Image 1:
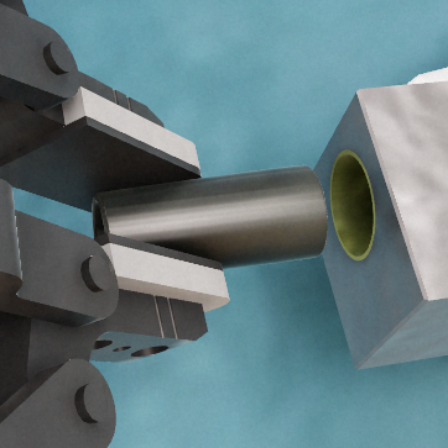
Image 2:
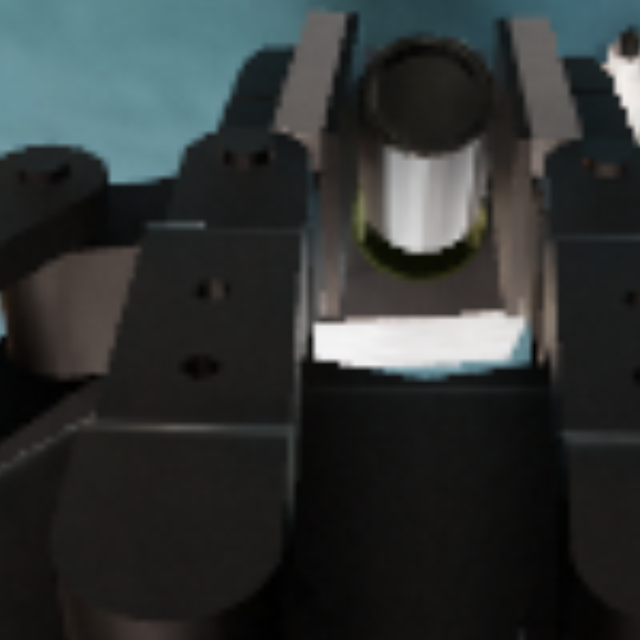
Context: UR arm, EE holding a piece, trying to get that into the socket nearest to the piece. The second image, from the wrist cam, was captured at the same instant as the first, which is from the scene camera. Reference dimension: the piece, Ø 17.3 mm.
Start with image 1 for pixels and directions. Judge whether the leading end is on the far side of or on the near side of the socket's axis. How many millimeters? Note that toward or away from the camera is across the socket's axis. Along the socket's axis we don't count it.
Far side, 0.9 mm
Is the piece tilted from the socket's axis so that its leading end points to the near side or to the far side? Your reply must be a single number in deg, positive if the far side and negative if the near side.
+1
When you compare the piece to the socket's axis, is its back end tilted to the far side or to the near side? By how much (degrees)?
Near side, 1°
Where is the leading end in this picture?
(310, 211)
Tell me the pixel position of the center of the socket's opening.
(351, 205)
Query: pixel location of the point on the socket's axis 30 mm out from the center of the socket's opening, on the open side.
(195, 224)
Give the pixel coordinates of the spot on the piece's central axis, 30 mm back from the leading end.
(152, 231)
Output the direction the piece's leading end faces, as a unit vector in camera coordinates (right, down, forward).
[0.97, -0.13, 0.23]
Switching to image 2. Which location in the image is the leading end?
(422, 195)
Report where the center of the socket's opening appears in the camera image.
(419, 216)
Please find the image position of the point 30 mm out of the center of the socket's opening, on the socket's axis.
(424, 148)
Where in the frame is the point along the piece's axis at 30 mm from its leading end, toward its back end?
(425, 121)
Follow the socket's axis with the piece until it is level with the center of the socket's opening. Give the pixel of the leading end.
(420, 211)
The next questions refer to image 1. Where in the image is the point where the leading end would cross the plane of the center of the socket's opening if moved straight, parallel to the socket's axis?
(349, 206)
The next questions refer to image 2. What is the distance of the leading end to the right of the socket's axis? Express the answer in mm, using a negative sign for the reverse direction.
+0.2
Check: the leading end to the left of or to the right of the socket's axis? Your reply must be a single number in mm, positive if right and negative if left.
+0.2
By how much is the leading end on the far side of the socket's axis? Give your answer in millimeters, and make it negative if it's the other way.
+0.9
